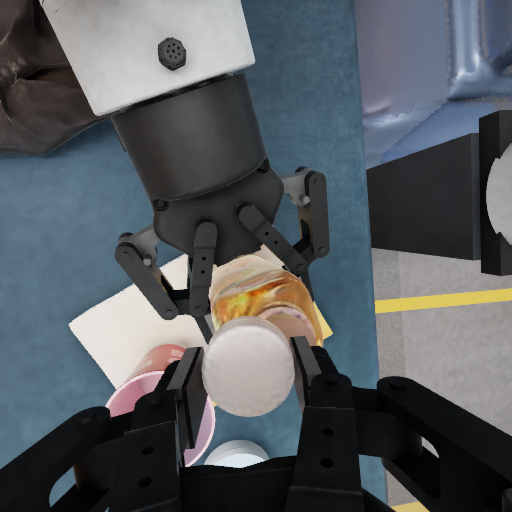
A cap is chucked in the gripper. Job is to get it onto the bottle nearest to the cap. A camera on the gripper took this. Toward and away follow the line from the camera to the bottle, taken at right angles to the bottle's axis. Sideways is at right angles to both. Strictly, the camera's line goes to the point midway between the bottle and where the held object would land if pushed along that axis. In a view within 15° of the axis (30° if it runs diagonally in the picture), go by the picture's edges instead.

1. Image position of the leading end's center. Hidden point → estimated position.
[248, 357]
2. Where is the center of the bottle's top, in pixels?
[285, 351]
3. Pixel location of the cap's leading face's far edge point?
[267, 394]
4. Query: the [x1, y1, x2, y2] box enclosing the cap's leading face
[206, 315, 291, 398]
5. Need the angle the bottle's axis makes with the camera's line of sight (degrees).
25°
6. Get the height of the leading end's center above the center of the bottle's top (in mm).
5.5 mm
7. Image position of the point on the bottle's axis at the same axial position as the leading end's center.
[288, 355]
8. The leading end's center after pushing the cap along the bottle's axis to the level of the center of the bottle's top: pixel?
[247, 353]
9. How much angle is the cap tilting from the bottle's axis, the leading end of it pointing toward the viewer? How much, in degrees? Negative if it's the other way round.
-5
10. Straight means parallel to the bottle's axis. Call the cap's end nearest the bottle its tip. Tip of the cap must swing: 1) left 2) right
1
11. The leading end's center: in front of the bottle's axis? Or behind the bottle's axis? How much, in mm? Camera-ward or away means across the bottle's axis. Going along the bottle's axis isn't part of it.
In front, 8.6 mm
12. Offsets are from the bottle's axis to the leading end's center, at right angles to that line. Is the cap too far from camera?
No
